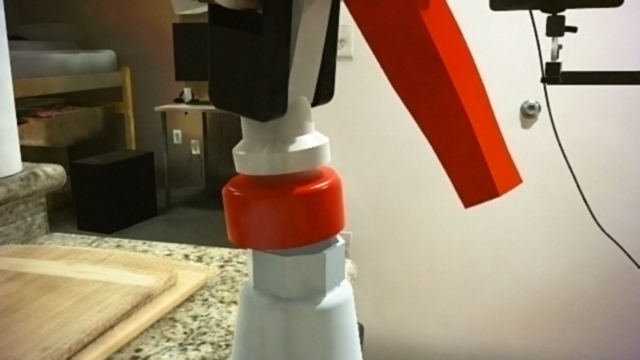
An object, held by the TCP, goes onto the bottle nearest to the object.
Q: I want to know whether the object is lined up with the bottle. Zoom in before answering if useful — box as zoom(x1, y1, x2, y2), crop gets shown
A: zoom(190, 50, 390, 250)
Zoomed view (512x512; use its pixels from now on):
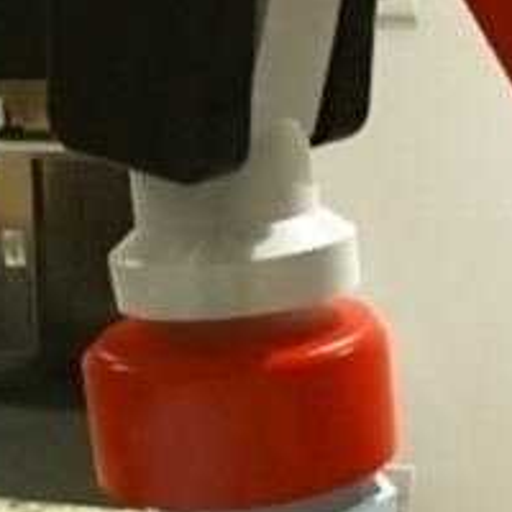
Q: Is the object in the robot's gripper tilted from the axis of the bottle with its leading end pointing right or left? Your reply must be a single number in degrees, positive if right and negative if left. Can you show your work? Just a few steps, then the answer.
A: Leading end at (248, 456)
20 mm back along its center line: (227, 278)
If it were straight, that would be at (245, 276)
The difference has a component of 18.1 px left
At about 9.39 px/mm, that's 18.1 / 9.39 = 1.9 mm
Its top leans asin(1.9 / 20) = 5° that way, so its leading end points right
So: 5
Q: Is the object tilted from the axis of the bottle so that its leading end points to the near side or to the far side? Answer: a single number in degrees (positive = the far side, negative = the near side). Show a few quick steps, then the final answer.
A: If it were straight, the object would be seen about 73° from end-on
It's seen about 71° from end-on
Its top leans 73 - 71 = 2° to the near side, so its leading end points to the far side
So: 2
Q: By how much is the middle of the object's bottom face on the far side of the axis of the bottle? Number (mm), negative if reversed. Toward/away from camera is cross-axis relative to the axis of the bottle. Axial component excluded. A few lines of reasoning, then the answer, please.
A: Leading end at (248, 456), bottle at (270, 485)
Gap along the axis ≈ 2.6 mm
Pushed straight on, it lands at (249, 478)
Its miss has a component of 7.5 px to the far side
Scale that way ≈ 2.91 px/mm
Offset = 7.5 / 2.91 = 2.6 mm
So: 2.6
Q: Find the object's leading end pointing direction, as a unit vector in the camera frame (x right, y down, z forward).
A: [0.10, 0.96, 0.25]
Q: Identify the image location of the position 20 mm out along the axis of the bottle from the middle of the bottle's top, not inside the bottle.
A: (267, 305)
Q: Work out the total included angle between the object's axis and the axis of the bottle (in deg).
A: 6
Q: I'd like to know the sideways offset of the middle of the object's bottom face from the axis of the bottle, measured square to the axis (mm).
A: 3.4
